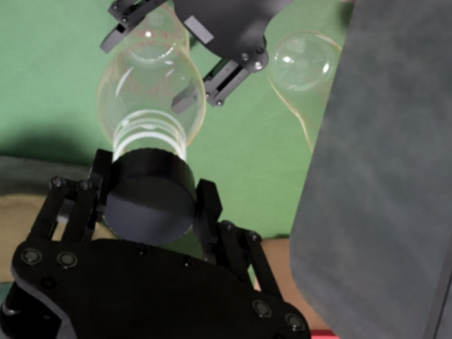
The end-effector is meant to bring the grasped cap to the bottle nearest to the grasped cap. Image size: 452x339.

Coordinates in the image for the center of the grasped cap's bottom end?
x=150, y=183
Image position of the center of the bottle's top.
x=149, y=165
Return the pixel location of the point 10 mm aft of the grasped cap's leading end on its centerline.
x=149, y=199
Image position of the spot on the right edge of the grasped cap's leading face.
x=195, y=185
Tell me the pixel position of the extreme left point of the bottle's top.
x=112, y=164
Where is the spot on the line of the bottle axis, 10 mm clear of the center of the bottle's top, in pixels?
x=148, y=177
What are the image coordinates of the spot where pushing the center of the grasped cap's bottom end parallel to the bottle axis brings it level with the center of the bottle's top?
x=150, y=176
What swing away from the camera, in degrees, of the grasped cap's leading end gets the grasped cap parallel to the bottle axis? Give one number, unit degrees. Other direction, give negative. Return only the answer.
5
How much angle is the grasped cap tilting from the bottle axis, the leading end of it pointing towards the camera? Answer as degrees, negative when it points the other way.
5
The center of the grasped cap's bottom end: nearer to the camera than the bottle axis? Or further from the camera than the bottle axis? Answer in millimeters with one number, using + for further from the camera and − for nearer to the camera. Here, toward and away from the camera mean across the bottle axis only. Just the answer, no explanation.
6.1
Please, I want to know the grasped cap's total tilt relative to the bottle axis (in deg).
5
